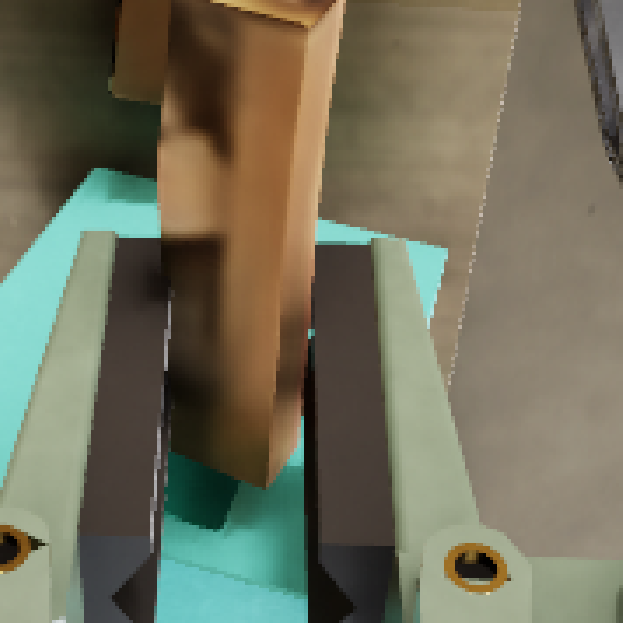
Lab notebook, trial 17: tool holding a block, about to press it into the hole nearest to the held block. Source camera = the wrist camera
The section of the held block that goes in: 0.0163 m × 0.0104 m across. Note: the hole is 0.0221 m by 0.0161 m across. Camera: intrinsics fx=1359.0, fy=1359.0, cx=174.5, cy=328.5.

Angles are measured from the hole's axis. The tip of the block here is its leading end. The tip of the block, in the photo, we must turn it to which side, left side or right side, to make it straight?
left
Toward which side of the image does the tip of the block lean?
Right
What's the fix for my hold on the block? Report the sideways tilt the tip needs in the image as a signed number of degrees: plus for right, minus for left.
-5°
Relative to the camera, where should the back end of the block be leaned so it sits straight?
Away from the camera
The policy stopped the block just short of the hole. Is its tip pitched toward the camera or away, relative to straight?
Its tip is pitched away from the camera.
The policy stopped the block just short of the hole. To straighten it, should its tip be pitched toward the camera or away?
Its tip should be pitched toward the camera.
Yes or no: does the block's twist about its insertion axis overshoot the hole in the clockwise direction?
Yes
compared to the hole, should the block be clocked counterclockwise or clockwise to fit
counterclockwise
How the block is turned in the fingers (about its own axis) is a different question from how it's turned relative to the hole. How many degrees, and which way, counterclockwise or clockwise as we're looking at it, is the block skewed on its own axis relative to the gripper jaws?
28 degrees clockwise
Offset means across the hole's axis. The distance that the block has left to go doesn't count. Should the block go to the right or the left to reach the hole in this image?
The left
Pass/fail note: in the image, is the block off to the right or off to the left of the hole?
Off to the right
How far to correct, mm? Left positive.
10 mm
